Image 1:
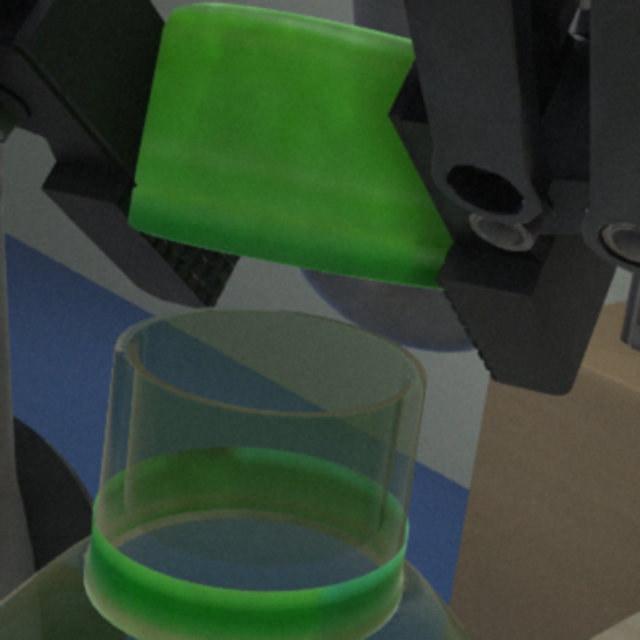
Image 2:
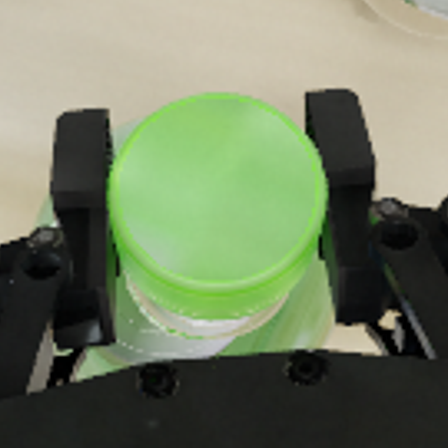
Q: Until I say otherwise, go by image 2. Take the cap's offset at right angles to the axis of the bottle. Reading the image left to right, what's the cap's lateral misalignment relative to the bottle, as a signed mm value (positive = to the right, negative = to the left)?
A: -0.6 mm
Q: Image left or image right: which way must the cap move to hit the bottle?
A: Image right
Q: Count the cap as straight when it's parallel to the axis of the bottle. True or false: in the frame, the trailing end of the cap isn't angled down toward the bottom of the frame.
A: True
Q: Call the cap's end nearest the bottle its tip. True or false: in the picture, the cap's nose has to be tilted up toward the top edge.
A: True
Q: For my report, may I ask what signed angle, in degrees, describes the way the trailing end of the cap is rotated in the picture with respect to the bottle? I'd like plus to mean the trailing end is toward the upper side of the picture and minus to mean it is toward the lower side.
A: +13°
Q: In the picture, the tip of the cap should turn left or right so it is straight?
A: left
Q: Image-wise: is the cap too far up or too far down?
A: Too far up
